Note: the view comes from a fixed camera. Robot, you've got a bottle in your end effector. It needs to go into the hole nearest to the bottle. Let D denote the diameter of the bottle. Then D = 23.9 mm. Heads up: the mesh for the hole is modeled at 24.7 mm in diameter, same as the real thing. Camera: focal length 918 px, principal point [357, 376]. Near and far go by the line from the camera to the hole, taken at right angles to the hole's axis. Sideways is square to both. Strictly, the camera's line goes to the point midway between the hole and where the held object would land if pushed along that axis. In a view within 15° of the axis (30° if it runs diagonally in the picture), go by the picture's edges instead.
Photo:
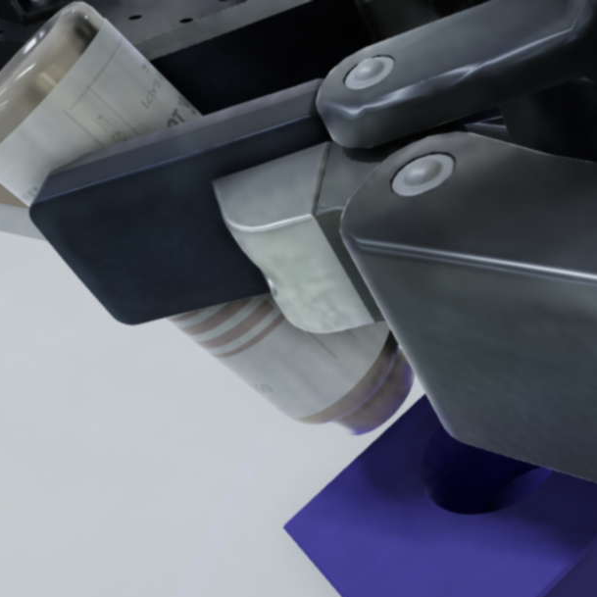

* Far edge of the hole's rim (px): [460, 406]
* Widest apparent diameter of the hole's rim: 161 px
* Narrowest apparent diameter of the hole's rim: 110 px
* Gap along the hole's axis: 11.0 mm
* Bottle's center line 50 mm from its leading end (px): [138, 178]
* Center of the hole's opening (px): [491, 447]
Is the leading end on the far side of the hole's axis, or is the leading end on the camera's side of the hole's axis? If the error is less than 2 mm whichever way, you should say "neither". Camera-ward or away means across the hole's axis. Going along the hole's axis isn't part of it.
Far side
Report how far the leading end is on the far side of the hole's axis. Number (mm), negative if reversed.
14.1
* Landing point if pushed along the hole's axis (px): [407, 436]
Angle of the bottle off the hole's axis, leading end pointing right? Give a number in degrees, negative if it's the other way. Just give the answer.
9.4
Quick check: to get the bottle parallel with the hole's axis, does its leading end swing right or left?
Left
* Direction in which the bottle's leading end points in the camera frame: [0.64, 0.58, 0.51]
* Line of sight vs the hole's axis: 47.1°
